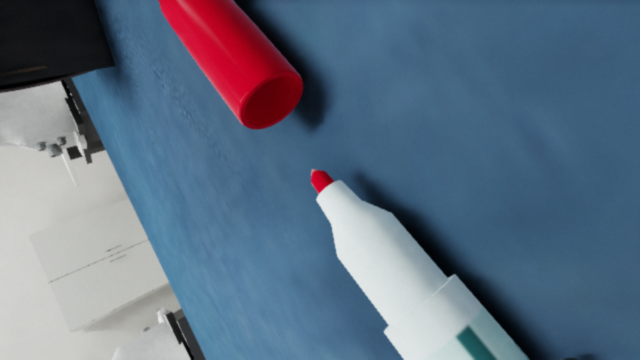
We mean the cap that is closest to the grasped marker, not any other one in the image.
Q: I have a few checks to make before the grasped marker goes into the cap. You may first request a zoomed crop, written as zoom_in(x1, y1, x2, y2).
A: zoom_in(190, 0, 450, 260)
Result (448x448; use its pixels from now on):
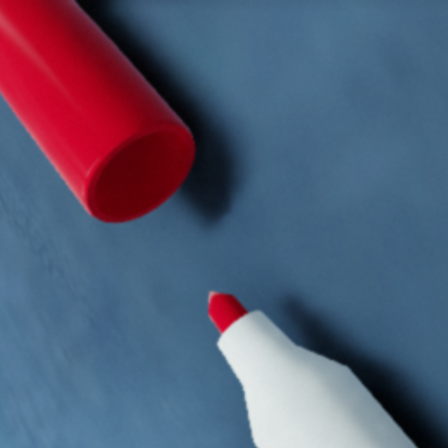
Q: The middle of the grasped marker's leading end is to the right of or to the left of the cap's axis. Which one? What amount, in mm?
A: 2.5 mm left
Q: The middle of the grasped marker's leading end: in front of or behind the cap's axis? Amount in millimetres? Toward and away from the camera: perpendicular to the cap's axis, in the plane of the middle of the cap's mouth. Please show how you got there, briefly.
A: Leading end at (209, 291), cap at (143, 176)
Gap along the axis ≈ 16.7 mm
Pushed straight in, it lands at (139, 202)
Its miss has a component of 17.8 px away from the viewer
Scale that way ≈ 4.24 px/mm
Offset = 17.8 / 4.24 = 4.2 mm
Final answer: 4.2 mm behind
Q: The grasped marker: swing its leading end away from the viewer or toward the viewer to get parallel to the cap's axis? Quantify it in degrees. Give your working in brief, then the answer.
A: Leading end at (209, 291)
20 mm back along its center line: (309, 415)
If it were straight, that would be at (308, 416)
The difference has a component of 0.1 px toward the viewer
At about 1.24 px/mm, that's 0.1 / 1.24 = 0.1 mm
Its rear end leans asin(0.1 / 20) = 0° that way
Final answer: 0 degrees
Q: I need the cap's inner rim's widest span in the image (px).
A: 110
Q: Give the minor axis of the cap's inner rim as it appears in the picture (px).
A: 64
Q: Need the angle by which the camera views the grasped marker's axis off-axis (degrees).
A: 67
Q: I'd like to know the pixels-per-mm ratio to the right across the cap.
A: 7.7
